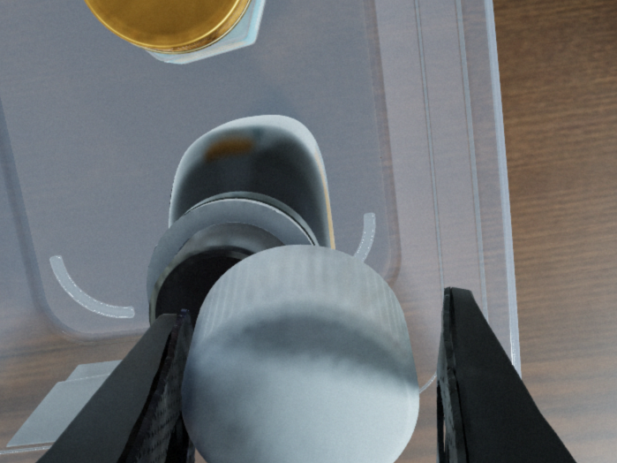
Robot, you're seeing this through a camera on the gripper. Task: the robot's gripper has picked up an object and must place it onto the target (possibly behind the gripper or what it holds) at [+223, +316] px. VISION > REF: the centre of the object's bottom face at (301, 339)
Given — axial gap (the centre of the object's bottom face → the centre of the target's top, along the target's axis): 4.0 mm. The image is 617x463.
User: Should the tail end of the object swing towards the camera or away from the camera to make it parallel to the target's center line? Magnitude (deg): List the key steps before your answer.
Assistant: If it were straight, the object would be seen about 20° from end-on
It's seen about 32° from end-on
Its tail end leans 32 - 20 = 12° away from the camera, so its leading end points towards the camera
Final answer: Towards, 12 deg
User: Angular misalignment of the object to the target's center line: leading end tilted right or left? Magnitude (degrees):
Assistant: Left, 4 deg
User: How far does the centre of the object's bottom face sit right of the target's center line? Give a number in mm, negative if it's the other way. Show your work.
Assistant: Leading end at (301, 339), target at (223, 316)
Gap along the axis ≈ 4.0 mm
Pushed straight on, it lands at (302, 330)
Its miss has a component of 80.2 px right
Scale that way ≈ 6.78 px/mm
Offset = 80.2 / 6.78 = 11.8 mm
Final answer: 11.8
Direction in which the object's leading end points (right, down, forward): [0.00, -0.38, 0.93]
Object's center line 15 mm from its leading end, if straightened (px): (297, 381)
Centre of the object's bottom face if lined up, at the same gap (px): (219, 324)
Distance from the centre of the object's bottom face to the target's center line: 11.9 mm
